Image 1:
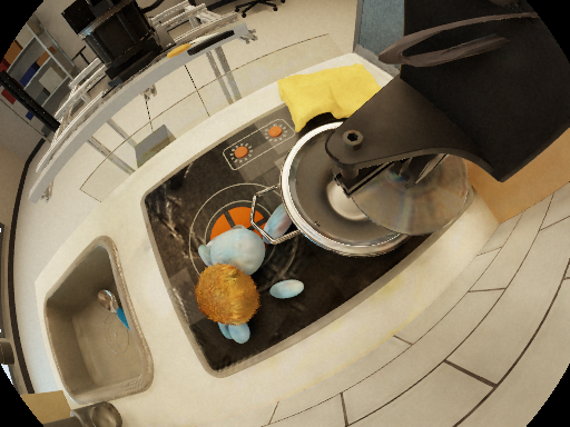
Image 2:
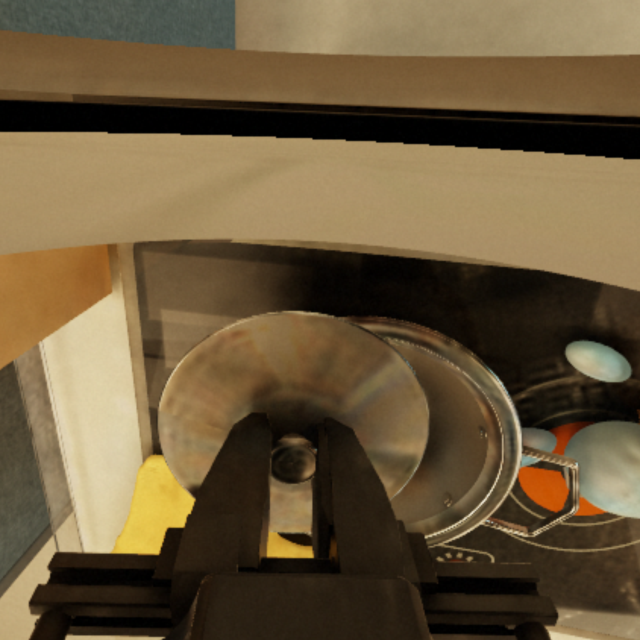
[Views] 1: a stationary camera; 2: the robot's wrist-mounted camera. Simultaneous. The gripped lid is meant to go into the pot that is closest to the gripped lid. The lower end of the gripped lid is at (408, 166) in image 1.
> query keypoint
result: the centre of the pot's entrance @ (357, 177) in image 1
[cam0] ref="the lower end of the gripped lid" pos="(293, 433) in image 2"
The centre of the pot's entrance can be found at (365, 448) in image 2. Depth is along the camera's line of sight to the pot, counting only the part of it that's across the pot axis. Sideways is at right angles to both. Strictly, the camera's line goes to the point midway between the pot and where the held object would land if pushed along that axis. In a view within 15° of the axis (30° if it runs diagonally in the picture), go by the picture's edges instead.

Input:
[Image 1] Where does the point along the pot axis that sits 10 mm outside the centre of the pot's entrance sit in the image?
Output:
(360, 169)
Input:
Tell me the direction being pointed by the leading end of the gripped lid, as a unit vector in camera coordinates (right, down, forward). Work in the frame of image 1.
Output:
[0.28, 0.24, 0.93]
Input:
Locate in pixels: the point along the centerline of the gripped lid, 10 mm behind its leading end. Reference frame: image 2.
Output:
(293, 457)
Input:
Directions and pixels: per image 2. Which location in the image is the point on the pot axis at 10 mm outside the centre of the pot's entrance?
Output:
(364, 470)
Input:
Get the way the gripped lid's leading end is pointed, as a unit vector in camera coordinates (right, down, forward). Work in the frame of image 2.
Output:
[0.00, -0.36, 0.93]
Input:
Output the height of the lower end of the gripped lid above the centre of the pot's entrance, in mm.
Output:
18
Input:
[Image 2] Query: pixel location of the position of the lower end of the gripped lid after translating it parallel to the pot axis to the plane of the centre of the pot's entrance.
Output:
(302, 397)
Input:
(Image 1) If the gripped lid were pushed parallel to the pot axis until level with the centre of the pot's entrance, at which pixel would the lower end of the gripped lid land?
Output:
(400, 180)
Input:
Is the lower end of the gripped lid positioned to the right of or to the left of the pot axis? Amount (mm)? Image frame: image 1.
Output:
27 mm right
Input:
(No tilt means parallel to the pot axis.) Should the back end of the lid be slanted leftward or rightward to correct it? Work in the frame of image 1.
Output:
It should be slanted rightward.
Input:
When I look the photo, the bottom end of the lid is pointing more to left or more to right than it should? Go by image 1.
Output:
right
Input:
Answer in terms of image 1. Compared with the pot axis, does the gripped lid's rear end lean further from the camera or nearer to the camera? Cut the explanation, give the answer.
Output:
nearer
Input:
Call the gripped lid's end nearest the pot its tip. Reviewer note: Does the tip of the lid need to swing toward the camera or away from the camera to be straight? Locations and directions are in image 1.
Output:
The tip needs to swing 9° toward the camera.
